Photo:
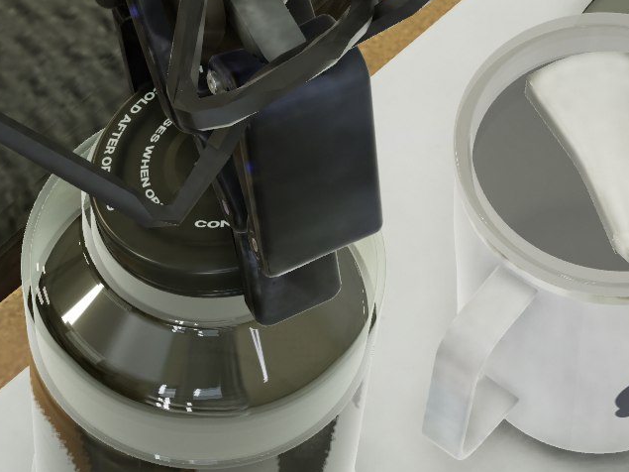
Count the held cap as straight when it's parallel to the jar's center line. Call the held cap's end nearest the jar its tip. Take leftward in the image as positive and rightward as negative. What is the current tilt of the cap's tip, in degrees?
-16°
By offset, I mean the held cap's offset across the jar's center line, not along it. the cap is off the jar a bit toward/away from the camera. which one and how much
toward, 5.7 mm
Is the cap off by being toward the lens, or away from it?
Toward the lens, 5.7 mm.
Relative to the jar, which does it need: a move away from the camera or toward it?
away
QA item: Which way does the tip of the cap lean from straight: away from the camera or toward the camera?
The tip leans 6° toward the camera.
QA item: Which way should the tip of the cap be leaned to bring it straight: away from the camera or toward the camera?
The tip should be leaned 6° away from the camera.
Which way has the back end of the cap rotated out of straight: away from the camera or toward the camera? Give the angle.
Away from the camera, 6°
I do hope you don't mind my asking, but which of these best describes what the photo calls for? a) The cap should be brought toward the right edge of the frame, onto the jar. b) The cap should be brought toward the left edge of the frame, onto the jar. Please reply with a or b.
b
